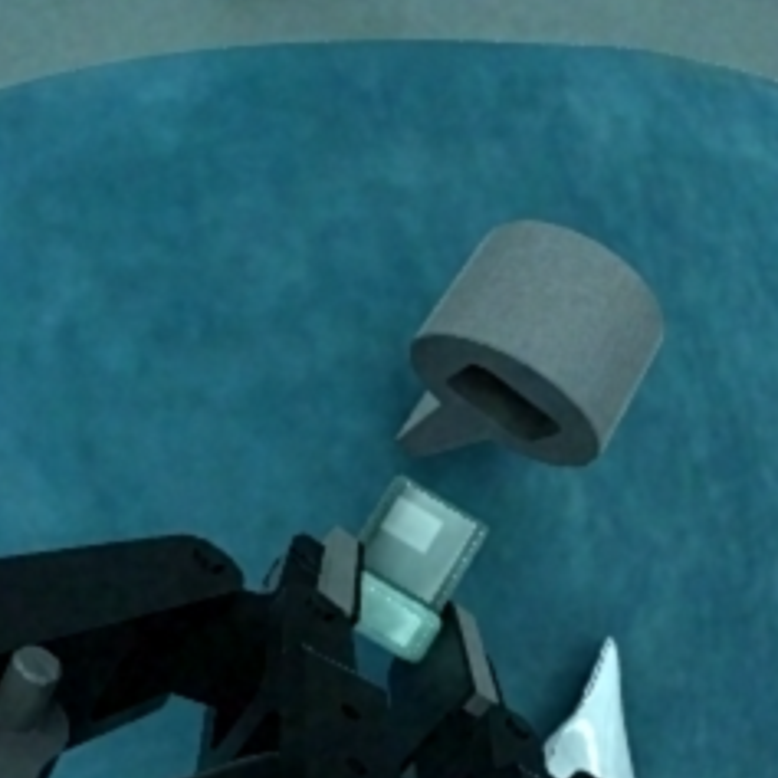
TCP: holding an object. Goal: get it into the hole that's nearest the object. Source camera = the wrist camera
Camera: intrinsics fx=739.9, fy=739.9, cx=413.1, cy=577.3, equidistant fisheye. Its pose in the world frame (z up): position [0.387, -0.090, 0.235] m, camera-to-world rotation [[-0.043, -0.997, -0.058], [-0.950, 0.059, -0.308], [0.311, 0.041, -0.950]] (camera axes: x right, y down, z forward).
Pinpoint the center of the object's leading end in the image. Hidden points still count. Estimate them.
[441, 505]
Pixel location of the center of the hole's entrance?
[502, 405]
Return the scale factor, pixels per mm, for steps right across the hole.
4.4
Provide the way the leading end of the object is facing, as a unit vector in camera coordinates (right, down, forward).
[0.51, -0.86, 0.05]
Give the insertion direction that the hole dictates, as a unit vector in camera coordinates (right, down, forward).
[0.51, -0.85, 0.13]
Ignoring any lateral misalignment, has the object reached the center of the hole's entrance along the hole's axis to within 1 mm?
No
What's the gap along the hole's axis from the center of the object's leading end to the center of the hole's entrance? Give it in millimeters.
28.1 mm
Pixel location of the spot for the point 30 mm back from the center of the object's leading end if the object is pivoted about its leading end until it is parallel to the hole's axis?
[368, 624]
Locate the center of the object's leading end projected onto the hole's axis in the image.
[440, 507]
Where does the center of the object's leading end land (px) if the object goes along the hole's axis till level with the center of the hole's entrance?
[505, 401]
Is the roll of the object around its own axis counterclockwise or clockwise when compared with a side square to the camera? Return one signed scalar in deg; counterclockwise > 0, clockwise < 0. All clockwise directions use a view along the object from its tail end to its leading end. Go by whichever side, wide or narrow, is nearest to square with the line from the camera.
1
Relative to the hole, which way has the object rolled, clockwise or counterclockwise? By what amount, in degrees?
Counterclockwise, 15°
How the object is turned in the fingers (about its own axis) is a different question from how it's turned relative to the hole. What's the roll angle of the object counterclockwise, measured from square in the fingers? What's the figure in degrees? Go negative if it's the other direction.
16
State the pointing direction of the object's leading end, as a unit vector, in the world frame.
[0.83, -0.55, 0.08]
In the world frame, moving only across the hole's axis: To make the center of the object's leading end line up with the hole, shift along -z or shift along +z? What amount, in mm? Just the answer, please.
-z, 2.5 mm
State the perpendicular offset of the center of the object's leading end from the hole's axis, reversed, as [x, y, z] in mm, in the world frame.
[-0.3, -0.5, -2.5]
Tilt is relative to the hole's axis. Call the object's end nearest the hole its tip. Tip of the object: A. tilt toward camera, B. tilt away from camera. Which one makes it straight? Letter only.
B
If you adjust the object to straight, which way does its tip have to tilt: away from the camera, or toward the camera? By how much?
Away from the camera, 5 degrees
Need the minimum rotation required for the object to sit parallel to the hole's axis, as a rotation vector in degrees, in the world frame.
[3, 4, -2]
